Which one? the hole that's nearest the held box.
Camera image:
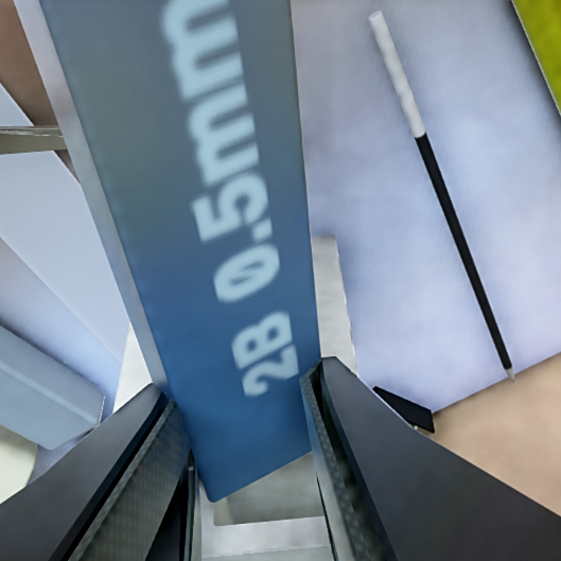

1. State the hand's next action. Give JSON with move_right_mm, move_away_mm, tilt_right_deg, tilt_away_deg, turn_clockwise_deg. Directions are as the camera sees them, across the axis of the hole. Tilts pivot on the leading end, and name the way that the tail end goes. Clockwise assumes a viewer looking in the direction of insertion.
{"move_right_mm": 2.4, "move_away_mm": 0.9, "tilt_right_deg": 0, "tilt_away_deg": 0, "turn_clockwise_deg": 28}

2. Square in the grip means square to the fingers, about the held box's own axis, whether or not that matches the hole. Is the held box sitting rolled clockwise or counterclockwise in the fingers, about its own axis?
Counterclockwise

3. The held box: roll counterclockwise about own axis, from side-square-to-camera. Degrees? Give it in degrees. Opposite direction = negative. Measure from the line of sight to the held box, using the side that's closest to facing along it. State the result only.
18

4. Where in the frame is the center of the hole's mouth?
[275, 487]

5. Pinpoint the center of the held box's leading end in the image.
[253, 447]

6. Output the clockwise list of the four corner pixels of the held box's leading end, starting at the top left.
[177, 451], [289, 395], [330, 443], [211, 507]

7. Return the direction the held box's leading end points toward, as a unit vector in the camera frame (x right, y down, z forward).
[0.10, 0.67, 0.73]

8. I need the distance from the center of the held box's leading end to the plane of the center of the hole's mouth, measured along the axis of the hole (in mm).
14

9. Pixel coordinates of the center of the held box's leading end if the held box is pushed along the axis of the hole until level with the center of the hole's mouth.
[264, 494]

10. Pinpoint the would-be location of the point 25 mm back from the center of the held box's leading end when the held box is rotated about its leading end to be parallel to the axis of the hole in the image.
[227, 340]
